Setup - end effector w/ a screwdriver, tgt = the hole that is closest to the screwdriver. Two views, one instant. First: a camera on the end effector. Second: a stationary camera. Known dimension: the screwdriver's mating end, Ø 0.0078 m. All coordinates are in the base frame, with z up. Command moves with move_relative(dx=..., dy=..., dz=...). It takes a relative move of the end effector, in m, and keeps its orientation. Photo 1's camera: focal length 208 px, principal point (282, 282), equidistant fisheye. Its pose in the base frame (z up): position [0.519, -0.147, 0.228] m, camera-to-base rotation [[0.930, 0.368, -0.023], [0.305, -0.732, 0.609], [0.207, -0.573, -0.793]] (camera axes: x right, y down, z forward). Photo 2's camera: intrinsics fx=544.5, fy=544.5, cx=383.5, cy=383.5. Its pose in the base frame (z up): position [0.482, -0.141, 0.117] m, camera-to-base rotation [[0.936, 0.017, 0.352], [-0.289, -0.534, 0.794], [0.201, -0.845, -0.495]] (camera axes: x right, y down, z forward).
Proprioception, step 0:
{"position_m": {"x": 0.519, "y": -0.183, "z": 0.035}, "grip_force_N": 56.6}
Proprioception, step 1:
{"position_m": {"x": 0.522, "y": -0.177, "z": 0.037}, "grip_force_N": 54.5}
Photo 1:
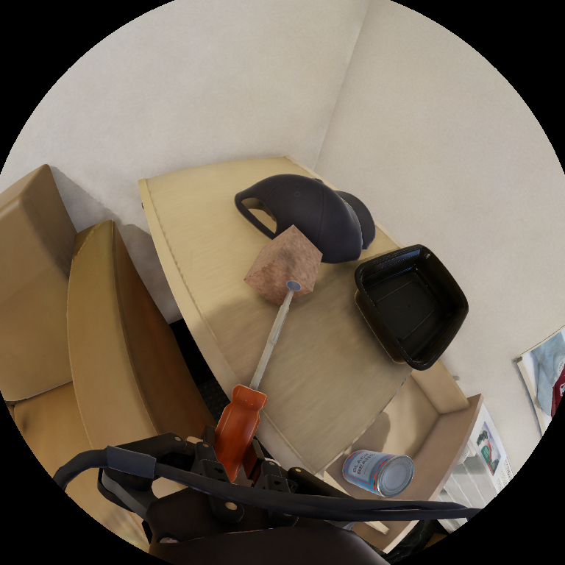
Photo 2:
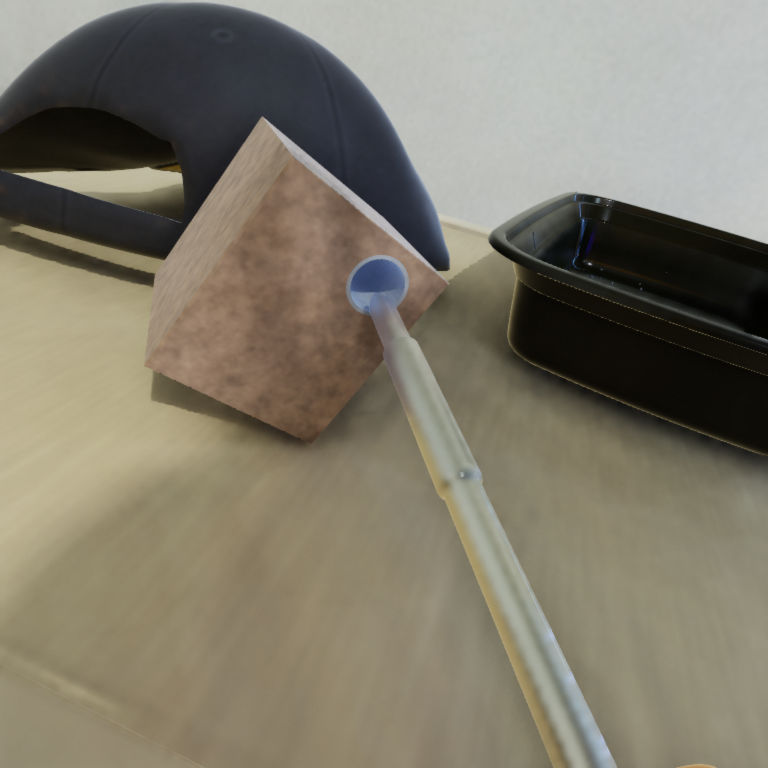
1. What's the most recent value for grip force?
54.5 N
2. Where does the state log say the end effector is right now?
{"x": 0.522, "y": -0.177, "z": 0.037}
